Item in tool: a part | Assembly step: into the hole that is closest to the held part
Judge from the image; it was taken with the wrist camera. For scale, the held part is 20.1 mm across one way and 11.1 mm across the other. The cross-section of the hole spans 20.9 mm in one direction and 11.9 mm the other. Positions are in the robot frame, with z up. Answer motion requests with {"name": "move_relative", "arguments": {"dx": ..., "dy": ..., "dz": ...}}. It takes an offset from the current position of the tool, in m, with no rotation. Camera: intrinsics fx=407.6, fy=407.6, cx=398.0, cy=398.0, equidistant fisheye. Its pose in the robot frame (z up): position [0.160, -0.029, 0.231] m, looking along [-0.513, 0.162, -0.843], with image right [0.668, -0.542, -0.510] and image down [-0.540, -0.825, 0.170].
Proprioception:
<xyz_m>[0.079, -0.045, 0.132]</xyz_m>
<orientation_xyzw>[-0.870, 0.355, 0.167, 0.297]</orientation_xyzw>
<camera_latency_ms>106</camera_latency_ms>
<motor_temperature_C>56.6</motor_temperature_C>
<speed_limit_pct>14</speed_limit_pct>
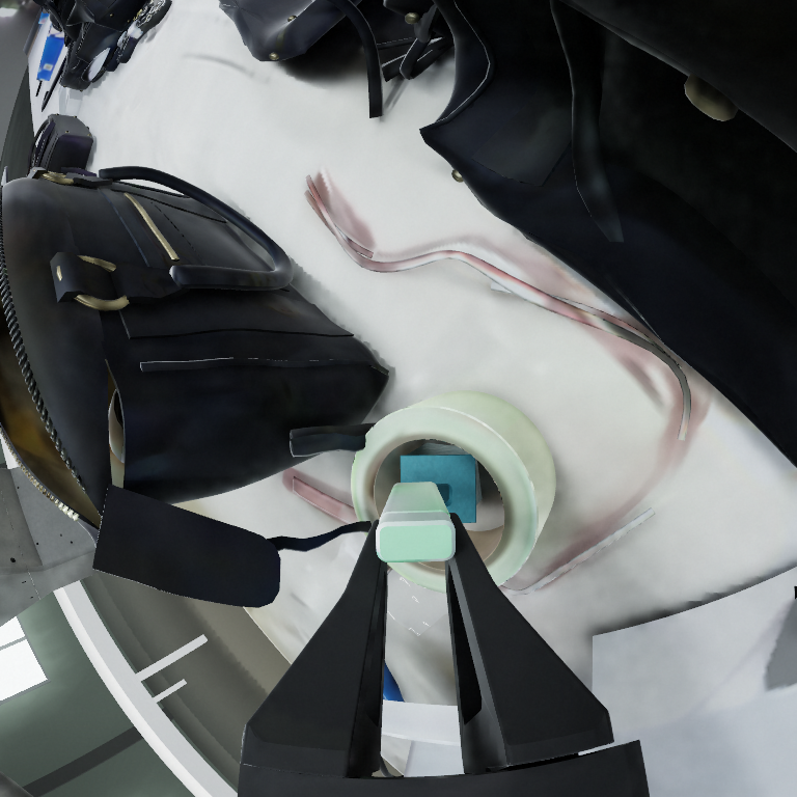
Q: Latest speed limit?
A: 14%
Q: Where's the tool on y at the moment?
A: -0.045 m
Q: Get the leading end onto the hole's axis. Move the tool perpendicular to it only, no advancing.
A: {"name": "move_relative", "arguments": {"dx": 0.005, "dy": -0.006, "dz": -0.003}}
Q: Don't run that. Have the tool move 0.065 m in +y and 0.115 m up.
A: {"name": "move_relative", "arguments": {"dx": 0.000, "dy": 0.065, "dz": 0.115}}
